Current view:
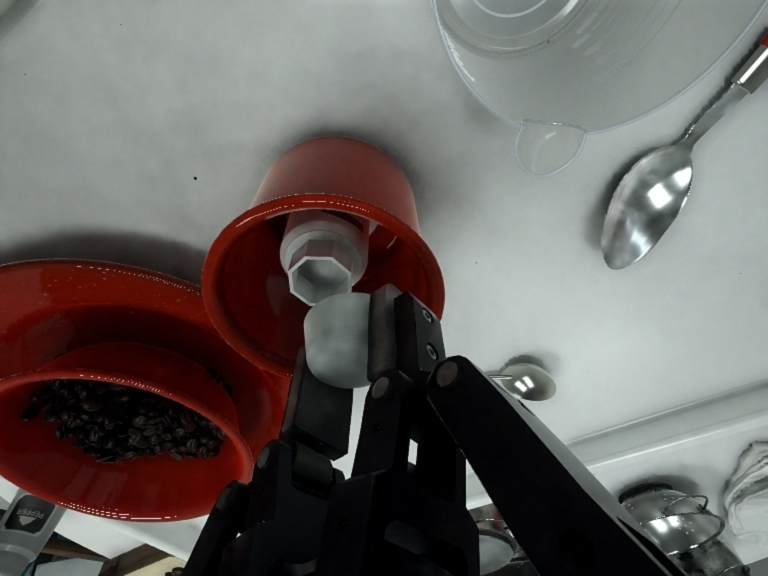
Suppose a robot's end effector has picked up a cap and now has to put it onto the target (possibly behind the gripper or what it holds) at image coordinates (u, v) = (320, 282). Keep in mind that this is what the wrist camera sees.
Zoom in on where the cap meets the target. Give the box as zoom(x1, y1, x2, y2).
zoom(250, 200, 460, 410)
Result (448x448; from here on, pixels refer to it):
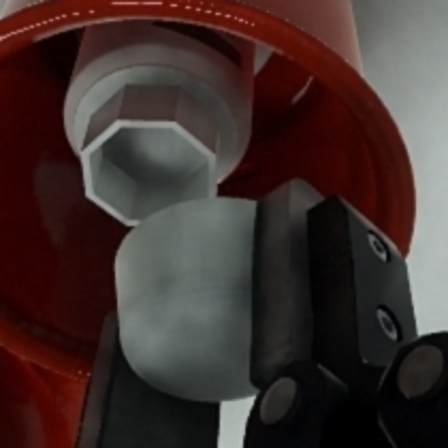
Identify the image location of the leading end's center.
(217, 268)
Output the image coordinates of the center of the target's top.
(151, 175)
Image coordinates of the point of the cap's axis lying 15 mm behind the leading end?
(221, 346)
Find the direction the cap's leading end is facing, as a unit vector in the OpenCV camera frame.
[-0.09, -0.70, 0.70]
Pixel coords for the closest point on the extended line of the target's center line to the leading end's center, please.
(133, 285)
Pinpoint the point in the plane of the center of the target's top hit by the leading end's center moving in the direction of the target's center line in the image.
(224, 159)
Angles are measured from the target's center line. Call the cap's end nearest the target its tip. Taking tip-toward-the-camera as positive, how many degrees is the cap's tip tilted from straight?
6 degrees
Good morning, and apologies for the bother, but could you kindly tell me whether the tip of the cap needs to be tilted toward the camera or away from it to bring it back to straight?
Away
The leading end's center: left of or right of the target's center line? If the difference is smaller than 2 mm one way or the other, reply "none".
Right
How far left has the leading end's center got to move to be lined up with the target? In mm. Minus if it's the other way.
13.0
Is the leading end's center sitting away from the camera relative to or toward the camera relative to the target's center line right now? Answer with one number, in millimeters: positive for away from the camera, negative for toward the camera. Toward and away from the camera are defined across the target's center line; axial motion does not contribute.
-5.6
